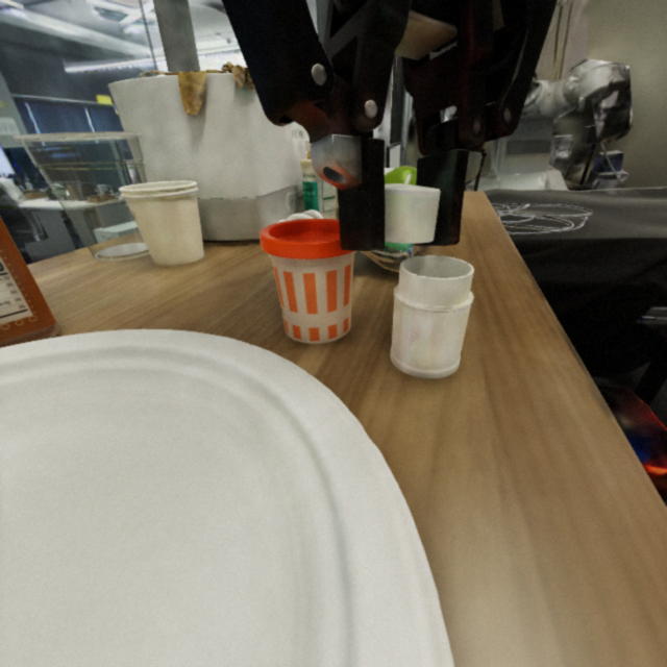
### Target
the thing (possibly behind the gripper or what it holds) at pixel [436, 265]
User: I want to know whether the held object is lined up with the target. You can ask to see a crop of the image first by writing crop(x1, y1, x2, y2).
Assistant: crop(280, 110, 520, 350)
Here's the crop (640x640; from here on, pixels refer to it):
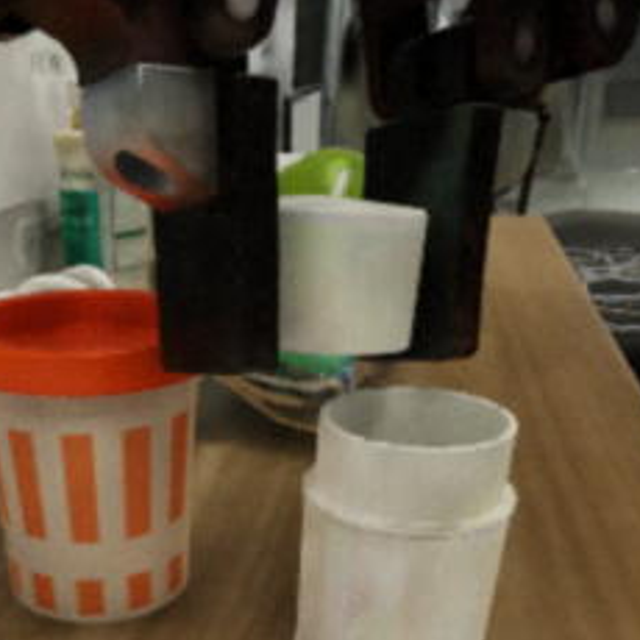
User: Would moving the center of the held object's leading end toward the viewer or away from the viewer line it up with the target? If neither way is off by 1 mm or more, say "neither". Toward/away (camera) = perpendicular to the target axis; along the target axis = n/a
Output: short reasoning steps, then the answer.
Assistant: Lower end at (303, 339), target at (415, 414)
Gap along the axis ≈ 9.7 mm
Pushed straight on, it lands at (300, 398)
Its miss has a component of 11.7 px away from the viewer
Scale that way ≈ 1.99 px/mm
Offset = 11.7 / 1.99 = 5.9 mm
Answer: Toward
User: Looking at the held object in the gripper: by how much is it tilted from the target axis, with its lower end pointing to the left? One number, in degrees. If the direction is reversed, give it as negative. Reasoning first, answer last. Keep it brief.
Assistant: Lower end at (303, 339)
20 mm back along its center line: (318, 202)
If it were straight, that would be at (311, 203)
The difference has a component of 6.4 px to the right
At about 6.77 px/mm, that's 6.4 / 6.77 = 0.9 mm
Its upper end leans asin(0.9 / 20) = 3° that way, so its lower end points to the left
Answer: 3
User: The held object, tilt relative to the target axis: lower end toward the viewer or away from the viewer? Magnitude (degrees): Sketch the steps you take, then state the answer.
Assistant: If it were straight, the held object would be seen about 76° from end-on
It's seen about 83° from end-on
Its upper end leans 83 - 76 = 7° away from the viewer, so its lower end points toward the viewer
Answer: 7 degrees toward
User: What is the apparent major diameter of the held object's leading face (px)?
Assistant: 206
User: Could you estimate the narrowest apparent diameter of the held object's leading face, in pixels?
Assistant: 27
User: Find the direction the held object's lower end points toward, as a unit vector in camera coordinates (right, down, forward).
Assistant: [-0.04, 0.91, 0.41]
